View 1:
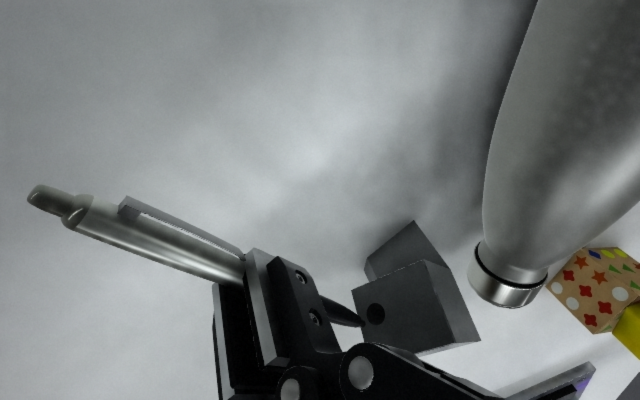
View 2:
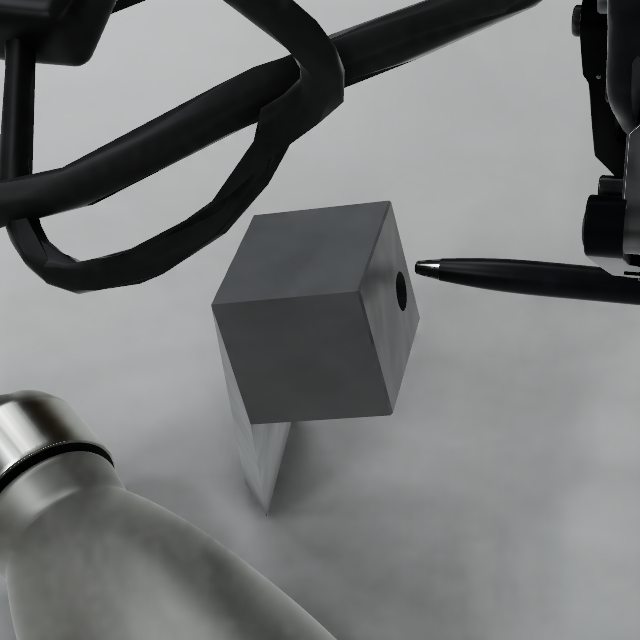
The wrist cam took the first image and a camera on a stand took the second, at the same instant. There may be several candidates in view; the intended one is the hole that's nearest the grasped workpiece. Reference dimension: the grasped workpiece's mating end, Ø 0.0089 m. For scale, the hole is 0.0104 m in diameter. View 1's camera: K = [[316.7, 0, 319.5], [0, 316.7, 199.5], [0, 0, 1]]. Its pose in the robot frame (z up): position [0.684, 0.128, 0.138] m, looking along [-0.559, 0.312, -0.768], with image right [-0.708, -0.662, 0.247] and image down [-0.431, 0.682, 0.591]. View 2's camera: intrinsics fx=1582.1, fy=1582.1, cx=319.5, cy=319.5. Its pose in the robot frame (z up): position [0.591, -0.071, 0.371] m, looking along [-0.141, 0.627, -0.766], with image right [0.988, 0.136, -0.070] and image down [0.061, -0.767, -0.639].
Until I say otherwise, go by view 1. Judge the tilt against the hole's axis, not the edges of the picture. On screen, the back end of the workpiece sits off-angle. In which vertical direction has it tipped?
Up

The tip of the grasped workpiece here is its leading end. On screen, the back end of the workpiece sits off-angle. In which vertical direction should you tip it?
Down

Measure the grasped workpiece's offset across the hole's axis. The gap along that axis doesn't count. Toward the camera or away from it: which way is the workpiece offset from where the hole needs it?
Away

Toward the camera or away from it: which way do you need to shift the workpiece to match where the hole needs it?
Toward
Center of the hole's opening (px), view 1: (375, 314)
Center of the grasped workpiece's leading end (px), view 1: (363, 324)
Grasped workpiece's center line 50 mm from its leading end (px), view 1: (298, 297)
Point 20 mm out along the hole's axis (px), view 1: (352, 312)
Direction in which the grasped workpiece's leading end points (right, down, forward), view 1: [0.59, 0.46, 0.66]
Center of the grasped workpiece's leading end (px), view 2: (415, 267)
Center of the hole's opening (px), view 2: (401, 291)
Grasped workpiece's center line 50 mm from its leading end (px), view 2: (606, 285)
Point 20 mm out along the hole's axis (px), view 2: (476, 284)
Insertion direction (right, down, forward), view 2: [-0.95, 0.08, 0.31]
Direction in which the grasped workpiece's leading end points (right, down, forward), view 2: [-0.95, -0.10, 0.29]
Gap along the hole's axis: 3 mm
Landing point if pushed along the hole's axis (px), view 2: (403, 268)
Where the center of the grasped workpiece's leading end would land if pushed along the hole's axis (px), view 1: (366, 324)
